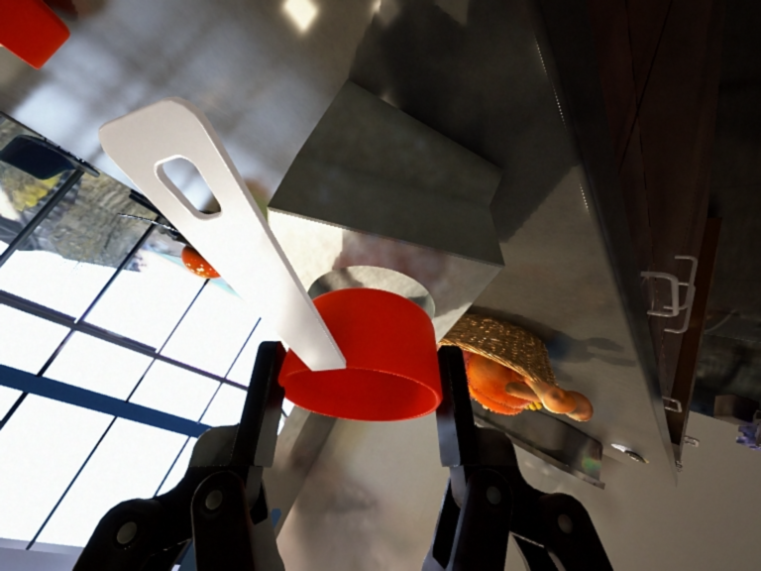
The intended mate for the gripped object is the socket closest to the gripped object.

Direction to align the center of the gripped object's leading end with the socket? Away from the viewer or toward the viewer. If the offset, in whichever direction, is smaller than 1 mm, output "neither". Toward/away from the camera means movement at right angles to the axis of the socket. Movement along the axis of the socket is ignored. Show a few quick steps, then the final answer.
Leading end at (367, 323), socket at (370, 310)
Gap along the axis ≈ 11.6 mm
Pushed straight in, it lands at (370, 303)
Its miss has a component of 6.9 px toward the viewer
Scale that way ≈ 1.19 px/mm
Offset = 6.9 / 1.19 = 5.8 mm
So: away

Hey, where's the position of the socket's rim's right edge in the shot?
(433, 318)

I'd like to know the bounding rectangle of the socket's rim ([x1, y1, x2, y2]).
[306, 266, 434, 341]

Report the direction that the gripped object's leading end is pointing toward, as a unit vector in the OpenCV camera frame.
[0.07, -0.77, 0.63]
